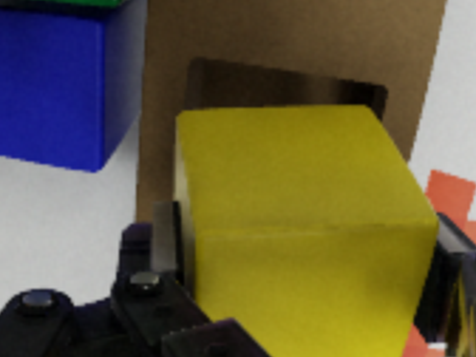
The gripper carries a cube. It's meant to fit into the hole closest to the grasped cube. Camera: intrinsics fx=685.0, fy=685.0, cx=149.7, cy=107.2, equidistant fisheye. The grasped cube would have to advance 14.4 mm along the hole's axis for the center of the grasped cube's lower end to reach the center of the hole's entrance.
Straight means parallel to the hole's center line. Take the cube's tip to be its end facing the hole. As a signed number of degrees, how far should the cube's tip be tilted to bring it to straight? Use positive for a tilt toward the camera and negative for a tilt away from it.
-2°
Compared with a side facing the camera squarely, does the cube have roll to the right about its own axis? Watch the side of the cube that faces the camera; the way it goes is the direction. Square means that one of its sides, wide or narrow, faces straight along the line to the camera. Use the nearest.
Yes
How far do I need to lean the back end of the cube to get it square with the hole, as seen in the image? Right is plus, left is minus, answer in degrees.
-16°
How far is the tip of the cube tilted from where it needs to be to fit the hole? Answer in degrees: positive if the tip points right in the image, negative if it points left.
-16°
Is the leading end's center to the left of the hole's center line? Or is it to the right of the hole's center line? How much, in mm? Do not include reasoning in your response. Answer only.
0.2 mm left
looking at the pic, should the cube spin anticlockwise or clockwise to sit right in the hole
clockwise
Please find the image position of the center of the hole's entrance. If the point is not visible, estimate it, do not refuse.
(274, 158)
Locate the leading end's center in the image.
(268, 186)
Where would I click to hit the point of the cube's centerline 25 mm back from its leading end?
(284, 246)
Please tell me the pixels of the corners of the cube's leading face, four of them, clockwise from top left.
(174, 105), (370, 102), (344, 252), (173, 259)
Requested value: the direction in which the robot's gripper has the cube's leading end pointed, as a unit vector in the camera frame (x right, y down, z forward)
[-0.01, -0.47, 0.88]
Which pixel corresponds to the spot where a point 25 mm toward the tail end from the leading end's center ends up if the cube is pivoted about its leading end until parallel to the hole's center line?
(256, 240)
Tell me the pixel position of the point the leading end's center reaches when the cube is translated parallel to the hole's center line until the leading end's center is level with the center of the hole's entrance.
(273, 160)
